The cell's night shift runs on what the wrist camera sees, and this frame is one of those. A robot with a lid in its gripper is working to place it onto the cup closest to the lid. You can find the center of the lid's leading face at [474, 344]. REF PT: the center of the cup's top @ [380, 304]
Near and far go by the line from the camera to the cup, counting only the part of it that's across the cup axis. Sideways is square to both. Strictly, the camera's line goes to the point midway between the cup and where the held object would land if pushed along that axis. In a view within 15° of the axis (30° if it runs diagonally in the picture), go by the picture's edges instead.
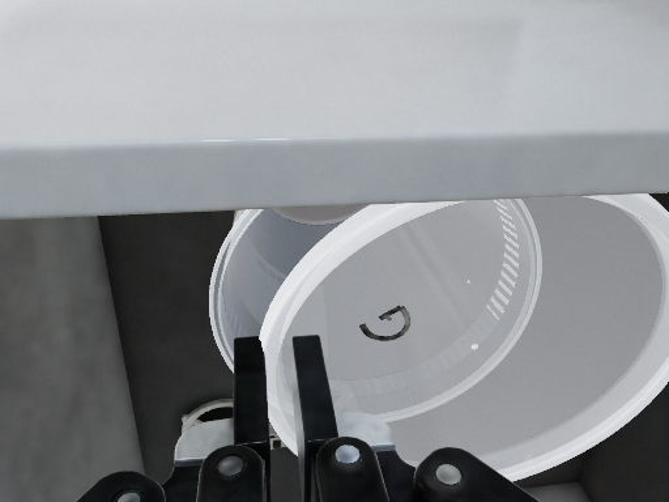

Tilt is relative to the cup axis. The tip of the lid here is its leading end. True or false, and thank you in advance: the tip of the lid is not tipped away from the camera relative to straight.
True

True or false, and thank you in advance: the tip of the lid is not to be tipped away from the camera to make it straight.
False

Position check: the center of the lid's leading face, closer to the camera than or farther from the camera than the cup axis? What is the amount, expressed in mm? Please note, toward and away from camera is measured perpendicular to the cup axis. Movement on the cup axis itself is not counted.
Closer, 8 mm

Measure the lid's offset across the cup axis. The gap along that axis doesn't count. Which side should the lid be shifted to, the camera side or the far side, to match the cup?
The far side, 8 mm.

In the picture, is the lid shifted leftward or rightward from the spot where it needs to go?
It's shifted rightward.

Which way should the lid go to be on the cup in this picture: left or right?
left

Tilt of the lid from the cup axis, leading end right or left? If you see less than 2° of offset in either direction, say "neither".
Right

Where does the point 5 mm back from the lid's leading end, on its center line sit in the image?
[480, 358]

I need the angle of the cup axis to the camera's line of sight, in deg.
38°

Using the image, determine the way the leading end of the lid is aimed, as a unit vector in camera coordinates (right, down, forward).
[-0.13, -0.59, 0.80]

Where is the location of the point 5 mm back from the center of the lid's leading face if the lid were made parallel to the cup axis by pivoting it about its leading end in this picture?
[480, 356]

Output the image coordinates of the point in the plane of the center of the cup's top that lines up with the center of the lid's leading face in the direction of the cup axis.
[429, 261]

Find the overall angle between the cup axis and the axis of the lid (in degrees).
6°
